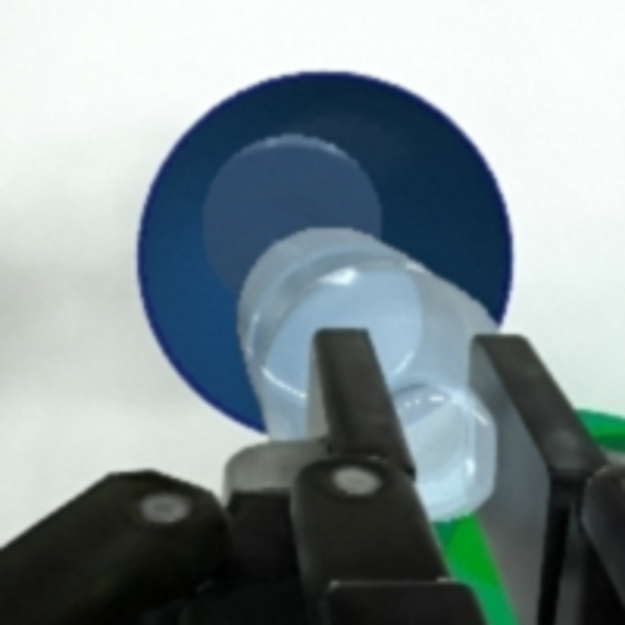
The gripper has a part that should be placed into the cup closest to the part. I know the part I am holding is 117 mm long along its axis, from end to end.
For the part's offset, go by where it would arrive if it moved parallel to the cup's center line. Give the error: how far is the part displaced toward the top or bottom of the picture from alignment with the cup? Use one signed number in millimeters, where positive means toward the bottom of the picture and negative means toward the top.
+11.9 mm

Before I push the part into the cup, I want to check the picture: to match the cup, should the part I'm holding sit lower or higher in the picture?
higher

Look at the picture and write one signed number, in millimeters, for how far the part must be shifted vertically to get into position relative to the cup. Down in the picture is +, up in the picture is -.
-11.9 mm
